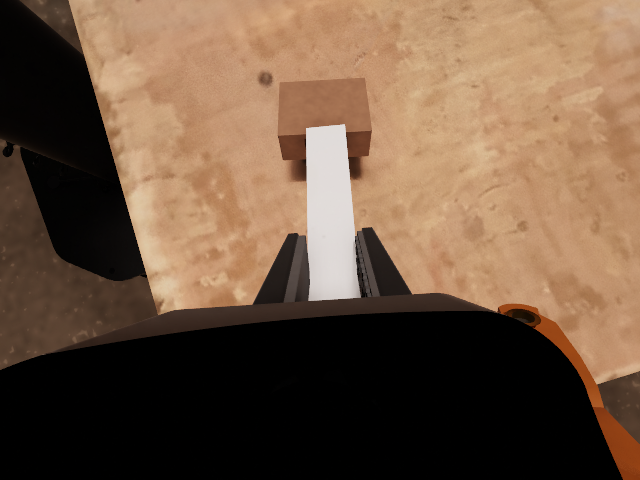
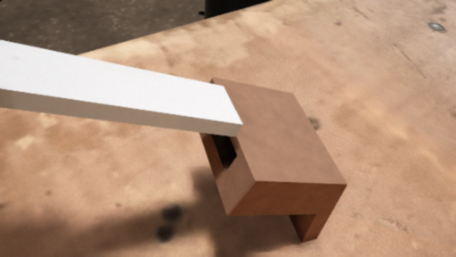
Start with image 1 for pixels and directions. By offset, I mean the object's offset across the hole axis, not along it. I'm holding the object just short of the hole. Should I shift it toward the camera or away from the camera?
I should shift it away from the camera.
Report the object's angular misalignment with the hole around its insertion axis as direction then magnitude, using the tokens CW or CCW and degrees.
CCW 3
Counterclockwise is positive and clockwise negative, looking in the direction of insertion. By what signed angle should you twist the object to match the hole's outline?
-3°
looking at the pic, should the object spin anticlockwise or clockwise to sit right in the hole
clockwise
